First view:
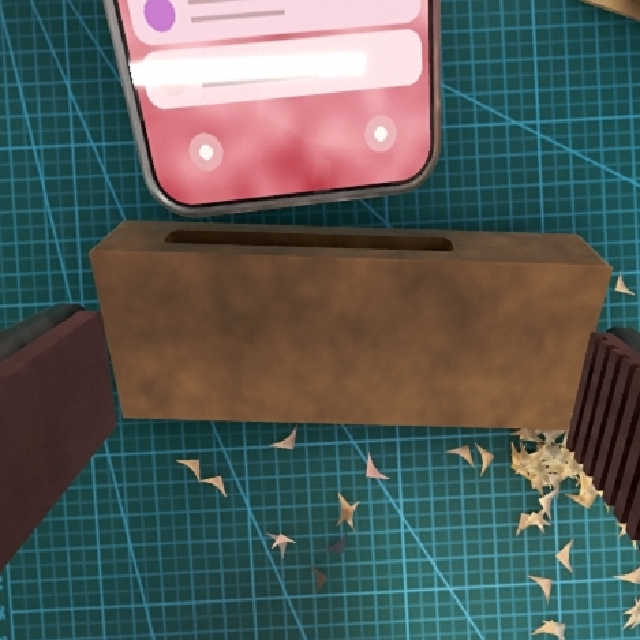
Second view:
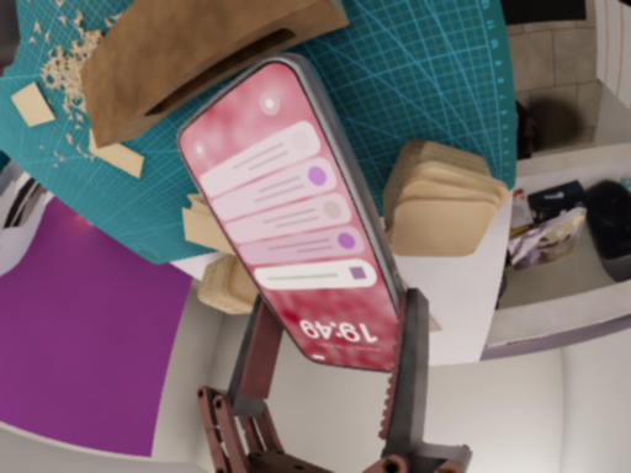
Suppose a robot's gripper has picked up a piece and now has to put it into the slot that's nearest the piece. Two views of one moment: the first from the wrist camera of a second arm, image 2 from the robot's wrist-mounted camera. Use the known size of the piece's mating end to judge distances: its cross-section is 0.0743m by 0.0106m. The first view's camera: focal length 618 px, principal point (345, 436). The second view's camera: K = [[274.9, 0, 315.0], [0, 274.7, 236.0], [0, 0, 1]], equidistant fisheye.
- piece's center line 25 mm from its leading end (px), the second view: (249, 149)
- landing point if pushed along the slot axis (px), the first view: (299, 237)
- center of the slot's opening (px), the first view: (310, 240)
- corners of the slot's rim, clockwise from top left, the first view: (172, 229), (449, 237), (455, 251), (161, 242)
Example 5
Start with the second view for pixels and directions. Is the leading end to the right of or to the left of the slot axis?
right
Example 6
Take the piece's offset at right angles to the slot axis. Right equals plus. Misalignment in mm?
4 mm
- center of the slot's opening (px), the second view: (206, 76)
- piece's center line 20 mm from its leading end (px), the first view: (289, 117)
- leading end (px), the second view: (221, 93)
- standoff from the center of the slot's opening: 9 mm
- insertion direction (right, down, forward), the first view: [-0.03, 0.82, 0.57]
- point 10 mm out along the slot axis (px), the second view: (213, 99)
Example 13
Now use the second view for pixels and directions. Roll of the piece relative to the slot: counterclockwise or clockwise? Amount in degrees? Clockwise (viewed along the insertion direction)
10° counterclockwise
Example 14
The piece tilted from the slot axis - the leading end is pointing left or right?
left
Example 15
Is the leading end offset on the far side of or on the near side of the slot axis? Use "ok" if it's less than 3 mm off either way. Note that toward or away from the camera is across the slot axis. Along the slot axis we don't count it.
ok
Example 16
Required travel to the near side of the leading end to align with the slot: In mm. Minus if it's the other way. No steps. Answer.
0
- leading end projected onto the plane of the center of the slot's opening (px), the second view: (215, 73)
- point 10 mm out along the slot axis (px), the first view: (310, 200)
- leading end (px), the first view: (299, 203)
